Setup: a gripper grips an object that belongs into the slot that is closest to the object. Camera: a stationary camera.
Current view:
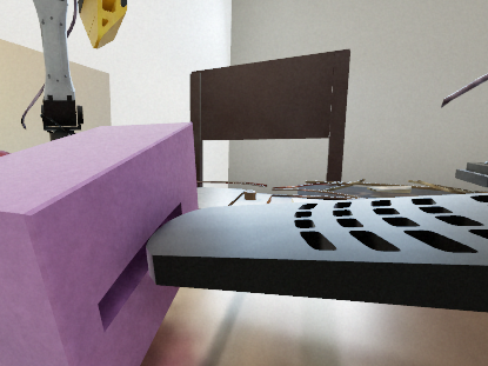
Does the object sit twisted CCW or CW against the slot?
It sits twisted 13° CW.
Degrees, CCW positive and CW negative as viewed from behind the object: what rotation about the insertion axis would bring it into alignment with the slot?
13°
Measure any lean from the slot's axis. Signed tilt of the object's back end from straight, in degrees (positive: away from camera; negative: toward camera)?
-4°
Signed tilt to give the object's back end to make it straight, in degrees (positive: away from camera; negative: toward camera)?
+4°
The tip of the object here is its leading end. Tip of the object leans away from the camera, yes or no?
Yes
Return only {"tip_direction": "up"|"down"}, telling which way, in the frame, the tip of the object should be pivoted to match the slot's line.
{"tip_direction": "up"}
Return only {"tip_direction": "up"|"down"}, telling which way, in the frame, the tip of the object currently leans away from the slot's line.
{"tip_direction": "down"}
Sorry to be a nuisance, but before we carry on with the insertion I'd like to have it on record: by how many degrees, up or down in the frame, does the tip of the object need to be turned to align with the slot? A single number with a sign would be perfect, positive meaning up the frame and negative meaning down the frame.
+7°
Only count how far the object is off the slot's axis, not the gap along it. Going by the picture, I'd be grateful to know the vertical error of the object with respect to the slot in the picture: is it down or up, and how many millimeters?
Up, 5.0 mm
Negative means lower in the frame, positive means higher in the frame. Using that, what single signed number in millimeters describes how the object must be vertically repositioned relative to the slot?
-5.0 mm
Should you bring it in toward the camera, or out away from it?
In toward the camera
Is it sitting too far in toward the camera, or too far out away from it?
Too far out away from it
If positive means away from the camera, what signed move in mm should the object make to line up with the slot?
-3.2 mm
